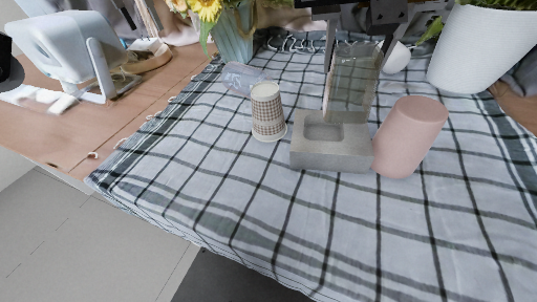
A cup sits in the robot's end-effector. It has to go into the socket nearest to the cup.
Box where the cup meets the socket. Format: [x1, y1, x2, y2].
[290, 20, 450, 180]
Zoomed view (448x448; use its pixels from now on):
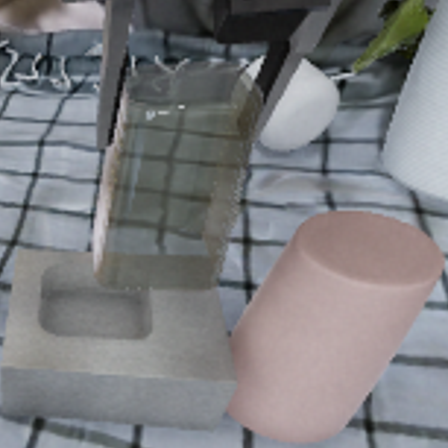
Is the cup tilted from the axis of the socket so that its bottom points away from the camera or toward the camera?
toward
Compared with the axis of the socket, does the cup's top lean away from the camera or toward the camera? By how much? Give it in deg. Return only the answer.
away, 5°
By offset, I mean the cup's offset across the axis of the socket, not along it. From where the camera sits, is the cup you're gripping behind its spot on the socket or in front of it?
Behind
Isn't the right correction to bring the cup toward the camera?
Yes
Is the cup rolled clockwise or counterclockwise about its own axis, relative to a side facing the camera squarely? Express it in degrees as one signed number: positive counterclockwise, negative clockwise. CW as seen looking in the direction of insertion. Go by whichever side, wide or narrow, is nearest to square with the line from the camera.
+12
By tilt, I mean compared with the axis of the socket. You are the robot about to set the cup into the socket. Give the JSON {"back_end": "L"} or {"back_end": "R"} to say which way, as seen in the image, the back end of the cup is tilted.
{"back_end": "L"}
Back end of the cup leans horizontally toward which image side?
Left
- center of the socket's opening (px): [94, 299]
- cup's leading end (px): [151, 257]
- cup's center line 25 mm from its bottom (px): [159, 217]
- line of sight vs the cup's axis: 58°
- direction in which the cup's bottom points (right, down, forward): [0.09, 0.72, 0.69]
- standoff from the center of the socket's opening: 29 mm
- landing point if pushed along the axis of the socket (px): [141, 295]
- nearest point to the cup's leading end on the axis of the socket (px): [100, 261]
